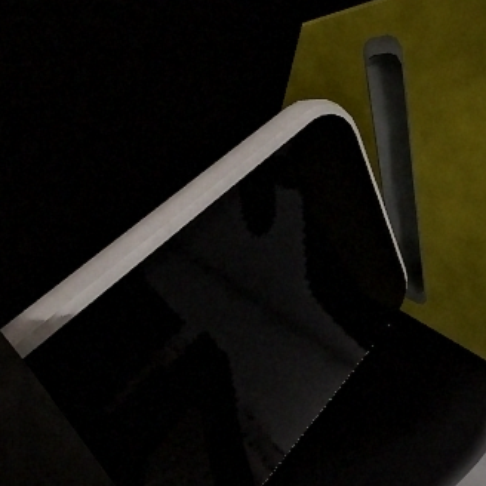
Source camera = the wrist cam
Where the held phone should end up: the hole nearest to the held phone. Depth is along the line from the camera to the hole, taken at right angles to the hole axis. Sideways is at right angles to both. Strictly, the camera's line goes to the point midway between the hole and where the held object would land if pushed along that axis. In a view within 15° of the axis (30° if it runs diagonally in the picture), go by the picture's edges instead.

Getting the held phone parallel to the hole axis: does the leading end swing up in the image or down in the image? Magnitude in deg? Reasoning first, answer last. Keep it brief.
Leading end at (373, 202)
50 mm back along its center line: (252, 327)
If it were straight, that would be at (228, 287)
The difference has a component of 47.7 px down in the image
At about 4.25 px/mm, that's 47.7 / 4.25 = 11.2 mm
Its back end leans asin(11.2 / 50) = 13° that way, so its leading end points up in the image
Answer: Down, 13 deg
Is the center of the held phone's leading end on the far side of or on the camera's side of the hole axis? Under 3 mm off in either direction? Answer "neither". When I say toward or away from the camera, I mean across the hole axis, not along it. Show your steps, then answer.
Leading end at (373, 202), hole at (397, 188)
Gap along the axis ≈ 10.7 mm
Pushed straight in, it lands at (397, 187)
Its miss has a component of 0.5 px towards the camera
Scale that way ≈ 2.35 px/mm
Offset = 0.5 / 2.35 = 0.2 mm
Answer: neither
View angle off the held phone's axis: 57 deg
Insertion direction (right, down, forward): [0.84, -0.40, 0.38]
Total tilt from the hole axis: 14 deg
